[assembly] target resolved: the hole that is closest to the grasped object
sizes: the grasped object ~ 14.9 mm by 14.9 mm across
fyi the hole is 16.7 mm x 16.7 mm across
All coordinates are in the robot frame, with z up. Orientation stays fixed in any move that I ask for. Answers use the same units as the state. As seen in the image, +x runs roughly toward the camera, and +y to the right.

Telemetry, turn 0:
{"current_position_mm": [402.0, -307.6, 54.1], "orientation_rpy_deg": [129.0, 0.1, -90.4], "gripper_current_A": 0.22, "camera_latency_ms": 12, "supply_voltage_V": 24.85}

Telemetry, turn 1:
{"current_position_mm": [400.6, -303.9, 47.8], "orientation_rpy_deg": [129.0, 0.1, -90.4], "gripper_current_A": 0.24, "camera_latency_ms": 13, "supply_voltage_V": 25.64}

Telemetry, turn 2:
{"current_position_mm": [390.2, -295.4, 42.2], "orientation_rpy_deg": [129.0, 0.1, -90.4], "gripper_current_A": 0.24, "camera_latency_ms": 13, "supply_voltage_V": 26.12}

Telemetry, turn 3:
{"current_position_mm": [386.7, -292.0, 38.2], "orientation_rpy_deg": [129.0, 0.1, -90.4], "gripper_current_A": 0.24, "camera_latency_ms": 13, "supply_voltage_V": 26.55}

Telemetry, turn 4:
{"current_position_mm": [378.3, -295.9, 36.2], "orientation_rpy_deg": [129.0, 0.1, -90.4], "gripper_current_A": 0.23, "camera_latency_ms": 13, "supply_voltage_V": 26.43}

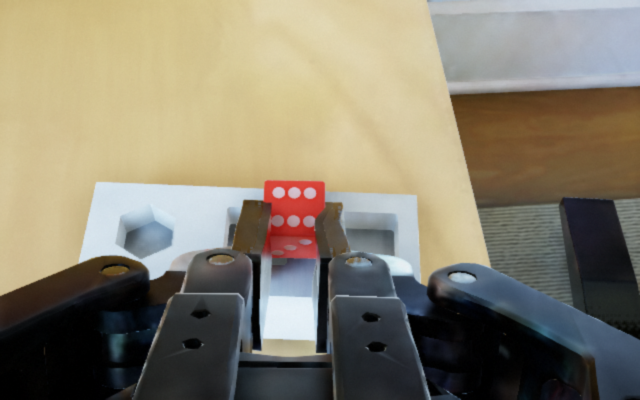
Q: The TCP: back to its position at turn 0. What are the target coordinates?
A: [402.0, -307.6, 54.1]

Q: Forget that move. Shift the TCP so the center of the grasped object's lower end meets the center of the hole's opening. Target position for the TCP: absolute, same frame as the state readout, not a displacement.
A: [377.4, -305.8, 32.6]

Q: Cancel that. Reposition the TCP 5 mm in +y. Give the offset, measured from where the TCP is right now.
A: [0.0, 5.0, 0.0]
